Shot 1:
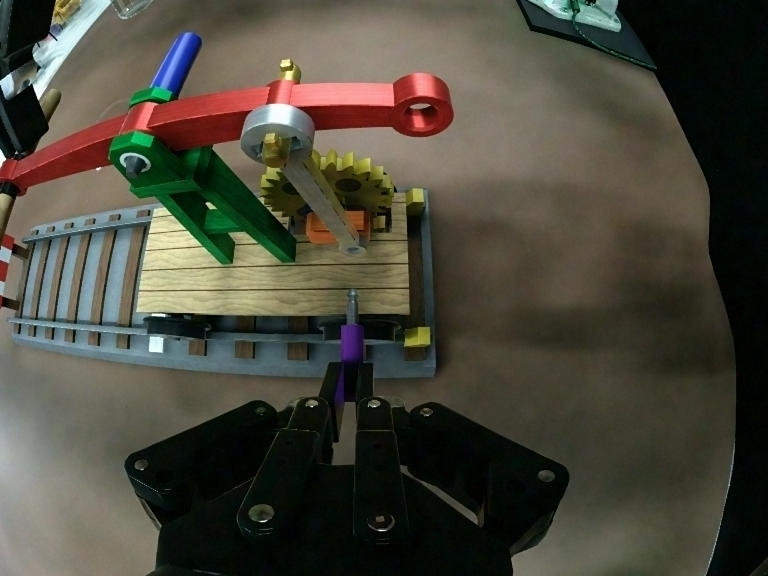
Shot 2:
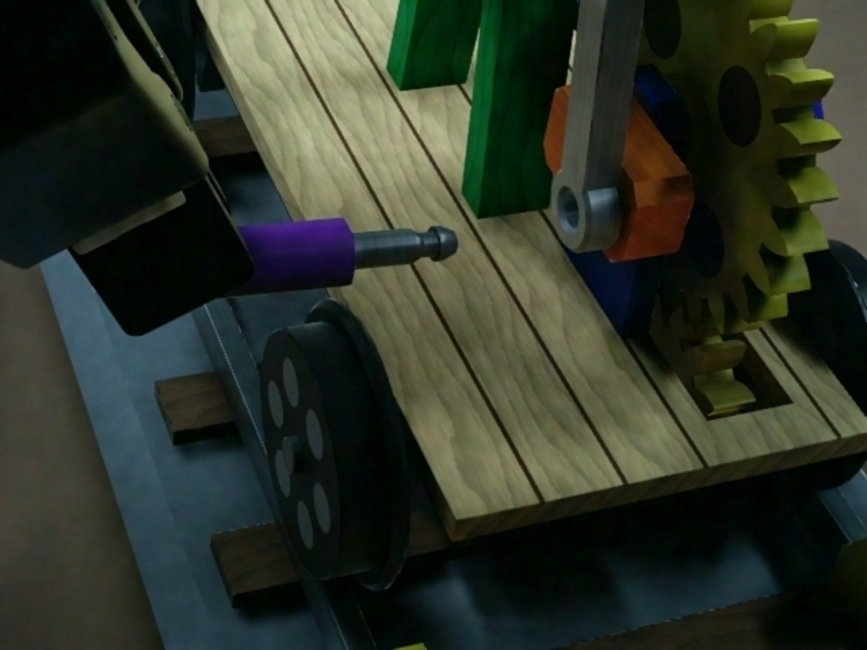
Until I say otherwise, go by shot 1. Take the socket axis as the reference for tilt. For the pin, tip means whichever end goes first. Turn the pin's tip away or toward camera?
toward
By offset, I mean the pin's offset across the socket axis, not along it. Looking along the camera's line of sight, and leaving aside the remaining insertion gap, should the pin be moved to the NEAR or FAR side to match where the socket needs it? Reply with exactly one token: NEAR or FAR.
NEAR
